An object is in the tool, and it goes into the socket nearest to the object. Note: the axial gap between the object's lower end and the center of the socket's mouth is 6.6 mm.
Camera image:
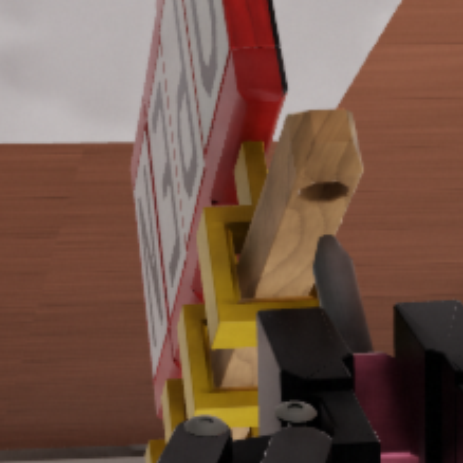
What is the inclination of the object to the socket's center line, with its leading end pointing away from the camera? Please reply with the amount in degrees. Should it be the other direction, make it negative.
8.5

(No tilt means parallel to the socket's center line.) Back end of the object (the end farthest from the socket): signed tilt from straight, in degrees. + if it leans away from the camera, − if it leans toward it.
-8.5°

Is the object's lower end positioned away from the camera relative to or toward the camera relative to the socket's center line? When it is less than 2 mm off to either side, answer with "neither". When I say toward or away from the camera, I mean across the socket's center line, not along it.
neither

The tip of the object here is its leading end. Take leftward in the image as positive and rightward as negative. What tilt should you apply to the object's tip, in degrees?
-2.0°
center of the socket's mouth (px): (322, 192)
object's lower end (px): (326, 237)
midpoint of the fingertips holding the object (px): (357, 366)
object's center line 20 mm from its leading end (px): (358, 382)
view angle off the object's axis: 61.4°
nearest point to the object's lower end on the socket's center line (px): (331, 239)
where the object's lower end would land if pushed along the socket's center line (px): (317, 189)
